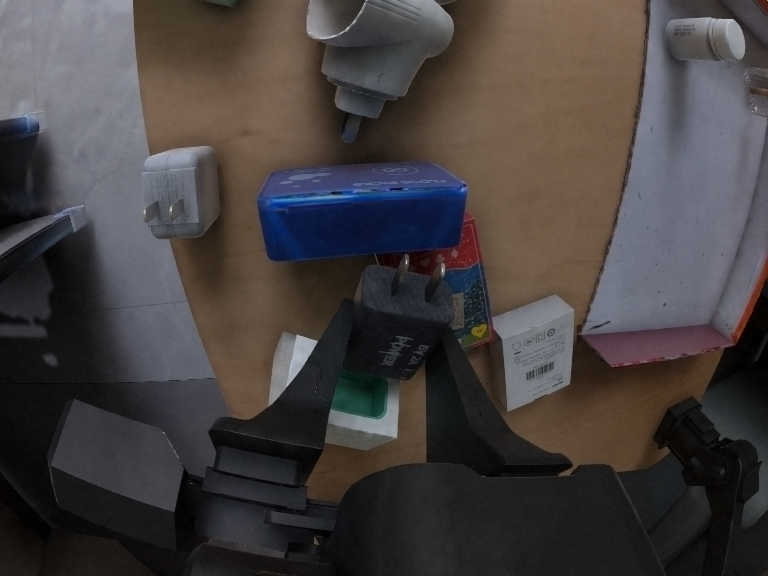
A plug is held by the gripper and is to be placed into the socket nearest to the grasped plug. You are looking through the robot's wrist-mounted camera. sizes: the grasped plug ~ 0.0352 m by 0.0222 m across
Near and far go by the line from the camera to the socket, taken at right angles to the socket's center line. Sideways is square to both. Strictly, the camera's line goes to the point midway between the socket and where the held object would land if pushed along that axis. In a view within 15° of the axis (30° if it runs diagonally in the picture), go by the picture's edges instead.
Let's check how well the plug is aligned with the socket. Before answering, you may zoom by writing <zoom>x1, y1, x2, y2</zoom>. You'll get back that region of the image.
<zoom>250, 220, 550, 520</zoom>
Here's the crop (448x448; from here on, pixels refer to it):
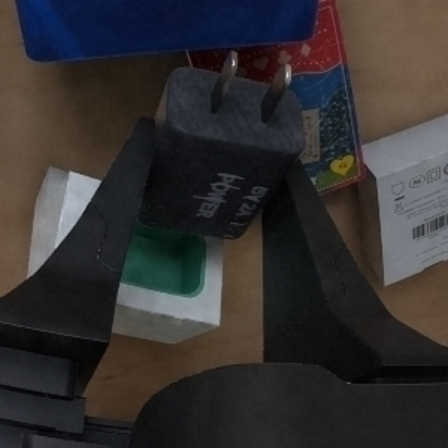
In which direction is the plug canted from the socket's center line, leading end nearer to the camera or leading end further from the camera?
further
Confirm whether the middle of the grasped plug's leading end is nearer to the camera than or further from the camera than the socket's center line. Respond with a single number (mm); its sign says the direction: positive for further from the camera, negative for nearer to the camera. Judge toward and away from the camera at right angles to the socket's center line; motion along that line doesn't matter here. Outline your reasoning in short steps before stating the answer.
Leading end at (190, 203), socket at (151, 252)
Gap along the axis ≈ 23.8 mm
Pushed straight in, it lands at (158, 230)
Its miss has a component of 19.6 px further from the camera
Scale that way ≈ 2.58 px/mm
Offset = 19.6 / 2.58 = 7.6 mm
So: 7.6
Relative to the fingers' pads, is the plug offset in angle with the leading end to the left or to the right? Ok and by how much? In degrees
0°
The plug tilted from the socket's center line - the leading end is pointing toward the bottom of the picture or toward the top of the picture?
down
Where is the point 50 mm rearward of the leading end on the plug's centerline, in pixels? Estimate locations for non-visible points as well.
(245, 95)
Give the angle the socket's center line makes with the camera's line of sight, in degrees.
29°
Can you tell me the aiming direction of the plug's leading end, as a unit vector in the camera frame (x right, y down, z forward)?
[-0.27, 0.65, 0.71]
